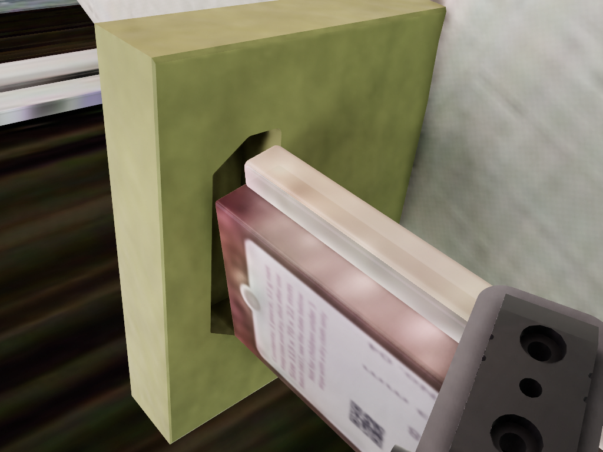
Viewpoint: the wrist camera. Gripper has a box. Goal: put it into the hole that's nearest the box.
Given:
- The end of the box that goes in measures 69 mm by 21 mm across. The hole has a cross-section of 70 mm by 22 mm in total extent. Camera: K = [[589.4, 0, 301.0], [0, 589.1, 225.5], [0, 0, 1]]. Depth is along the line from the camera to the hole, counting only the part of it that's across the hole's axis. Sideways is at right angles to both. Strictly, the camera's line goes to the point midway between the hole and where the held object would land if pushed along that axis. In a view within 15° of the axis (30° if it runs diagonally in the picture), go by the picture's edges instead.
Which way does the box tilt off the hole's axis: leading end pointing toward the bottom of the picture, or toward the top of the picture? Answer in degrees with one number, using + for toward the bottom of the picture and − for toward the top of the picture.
0
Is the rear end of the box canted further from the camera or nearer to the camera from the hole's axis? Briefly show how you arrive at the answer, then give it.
Leading end at (254, 256)
50 mm back along its center line: (392, 370)
If it were straight, that would be at (390, 367)
The difference has a component of 4.4 px further from the camera
At about 1.53 px/mm, that's 4.4 / 1.53 = 2.9 mm
Its rear end leans asin(2.9 / 50) = 3° that way, so its leading end points nearer to the camera
Final answer: Further
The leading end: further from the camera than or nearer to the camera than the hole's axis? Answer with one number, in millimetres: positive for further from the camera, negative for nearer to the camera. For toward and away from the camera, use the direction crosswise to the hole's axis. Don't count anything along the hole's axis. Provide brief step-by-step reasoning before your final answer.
Leading end at (254, 256), hole at (243, 247)
Gap along the axis ≈ 5.2 mm
Pushed straight in, it lands at (242, 247)
Its miss has a component of 0.9 px nearer to the camera
Scale that way ≈ 2.19 px/mm
Offset = 0.9 / 2.19 = 0.4 mm
Final answer: -0.4
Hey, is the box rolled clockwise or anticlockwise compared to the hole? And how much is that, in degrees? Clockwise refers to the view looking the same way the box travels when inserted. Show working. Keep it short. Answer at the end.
Across its leading end, its midline runs from (224, 276) to (282, 237)
Matched to the hole, that would run from (224, 271) to (282, 243)
So it's rolled about 11° anticlockwise
Final answer: 11° anticlockwise
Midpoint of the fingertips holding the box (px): (494, 420)
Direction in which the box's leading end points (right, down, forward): [-0.69, -0.50, 0.53]
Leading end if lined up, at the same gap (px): (255, 257)
